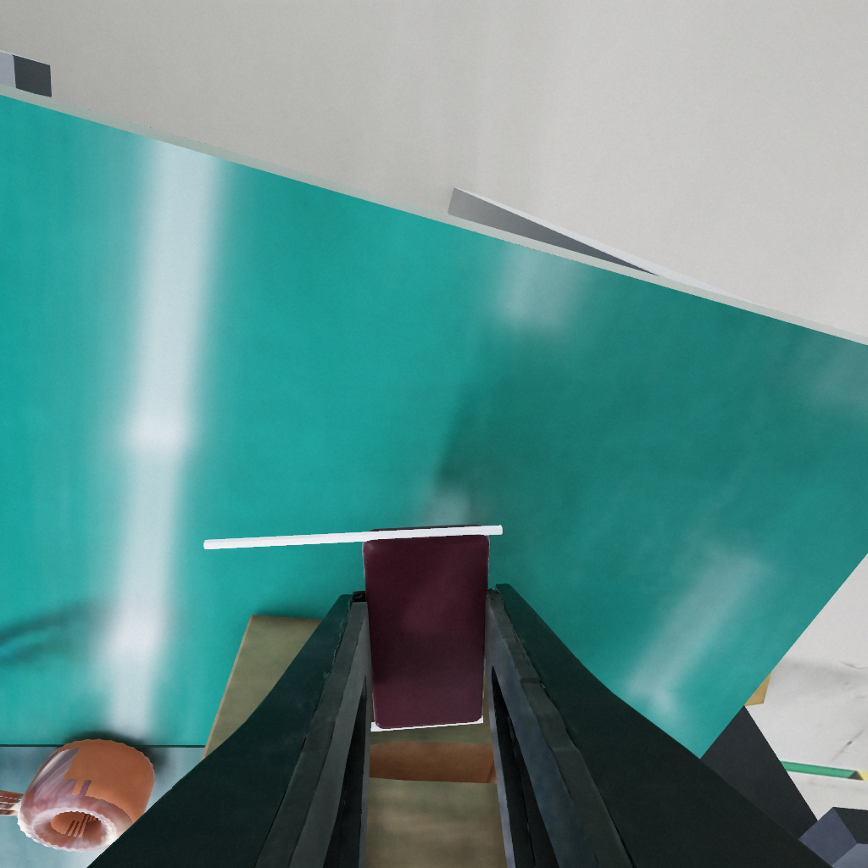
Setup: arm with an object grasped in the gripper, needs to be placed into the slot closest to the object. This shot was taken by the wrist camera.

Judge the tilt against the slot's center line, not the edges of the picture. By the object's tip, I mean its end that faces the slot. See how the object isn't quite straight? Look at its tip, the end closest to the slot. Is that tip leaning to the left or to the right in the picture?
Right
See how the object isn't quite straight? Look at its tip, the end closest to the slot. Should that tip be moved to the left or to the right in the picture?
Left
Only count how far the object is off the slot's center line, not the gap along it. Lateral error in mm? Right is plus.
-6 mm
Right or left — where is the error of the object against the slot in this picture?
Left
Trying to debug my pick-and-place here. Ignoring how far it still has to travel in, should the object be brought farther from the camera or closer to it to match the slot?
Farther
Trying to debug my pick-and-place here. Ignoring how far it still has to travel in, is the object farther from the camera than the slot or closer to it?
Closer
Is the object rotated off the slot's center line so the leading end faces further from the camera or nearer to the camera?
nearer
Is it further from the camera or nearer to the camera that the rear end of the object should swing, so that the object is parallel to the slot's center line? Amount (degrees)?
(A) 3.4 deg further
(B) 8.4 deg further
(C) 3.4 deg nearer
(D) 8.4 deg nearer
D
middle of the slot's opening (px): (395,759)
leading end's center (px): (371,728)
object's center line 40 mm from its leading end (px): (358,550)
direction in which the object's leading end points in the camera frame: [0.02, 0.95, 0.31]
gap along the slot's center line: 12 mm
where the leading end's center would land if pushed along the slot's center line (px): (365,764)
